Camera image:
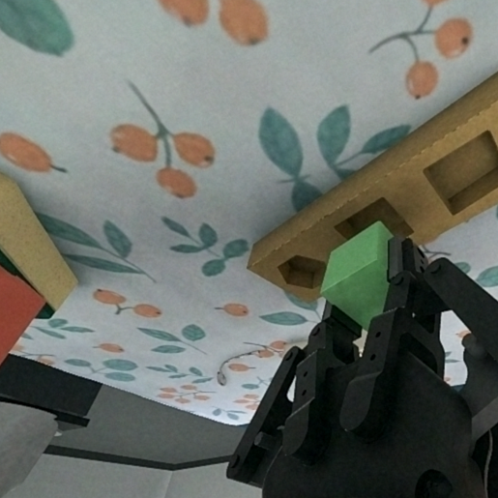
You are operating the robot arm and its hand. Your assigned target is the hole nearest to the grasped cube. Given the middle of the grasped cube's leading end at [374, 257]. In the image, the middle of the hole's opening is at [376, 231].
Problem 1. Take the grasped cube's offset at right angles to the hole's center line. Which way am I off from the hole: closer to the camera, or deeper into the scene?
Deeper into the scene.
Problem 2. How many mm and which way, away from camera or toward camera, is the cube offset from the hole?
2.4 mm away from the camera.
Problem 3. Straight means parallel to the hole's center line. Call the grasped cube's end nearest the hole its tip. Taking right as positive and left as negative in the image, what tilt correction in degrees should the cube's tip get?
-4°
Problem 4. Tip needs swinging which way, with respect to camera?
Toward the camera.
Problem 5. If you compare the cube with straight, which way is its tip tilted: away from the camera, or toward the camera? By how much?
Away from the camera, 12 degrees
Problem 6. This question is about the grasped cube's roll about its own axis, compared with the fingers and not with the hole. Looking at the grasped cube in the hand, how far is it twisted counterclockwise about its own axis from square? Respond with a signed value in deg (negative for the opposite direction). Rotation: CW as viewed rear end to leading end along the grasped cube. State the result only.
-2
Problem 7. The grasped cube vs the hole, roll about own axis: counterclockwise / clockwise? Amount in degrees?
2° counterclockwise
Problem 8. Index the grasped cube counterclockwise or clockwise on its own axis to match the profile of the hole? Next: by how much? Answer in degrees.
2° clockwise
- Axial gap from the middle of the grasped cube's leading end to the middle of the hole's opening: 20.7 mm
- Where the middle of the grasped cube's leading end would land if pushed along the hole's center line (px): [373, 234]
